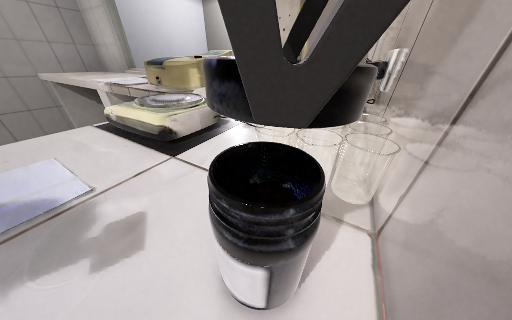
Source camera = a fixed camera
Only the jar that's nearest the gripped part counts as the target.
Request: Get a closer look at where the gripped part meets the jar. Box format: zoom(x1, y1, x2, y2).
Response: zoom(110, 10, 390, 290)
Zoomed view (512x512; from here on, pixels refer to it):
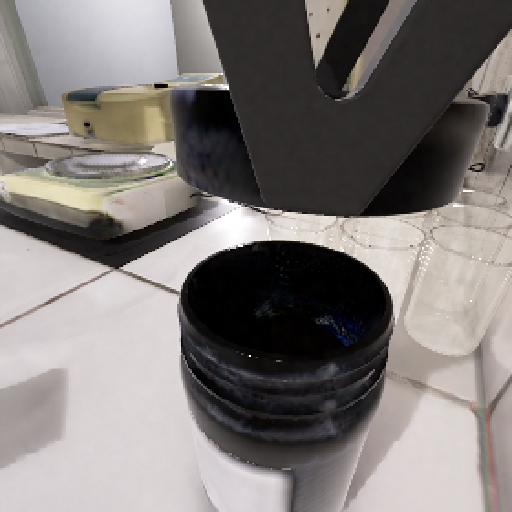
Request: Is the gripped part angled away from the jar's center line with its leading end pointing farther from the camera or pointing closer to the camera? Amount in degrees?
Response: 0°
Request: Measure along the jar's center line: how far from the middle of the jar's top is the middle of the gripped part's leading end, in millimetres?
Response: 28.4 mm
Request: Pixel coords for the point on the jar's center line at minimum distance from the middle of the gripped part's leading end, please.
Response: x=291, y=178
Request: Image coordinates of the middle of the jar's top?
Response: x=285, y=282
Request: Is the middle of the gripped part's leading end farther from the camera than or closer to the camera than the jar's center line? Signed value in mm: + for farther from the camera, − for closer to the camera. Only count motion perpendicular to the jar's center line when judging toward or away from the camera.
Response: +7.7
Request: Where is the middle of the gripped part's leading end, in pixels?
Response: x=311, y=171
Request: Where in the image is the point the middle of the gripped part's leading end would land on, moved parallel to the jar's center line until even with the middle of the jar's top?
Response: x=302, y=269
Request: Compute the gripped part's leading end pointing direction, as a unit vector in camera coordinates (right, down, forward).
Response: [-0.04, 0.86, 0.52]
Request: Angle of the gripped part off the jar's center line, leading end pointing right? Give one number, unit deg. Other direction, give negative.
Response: -2
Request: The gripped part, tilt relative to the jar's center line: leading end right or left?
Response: Left
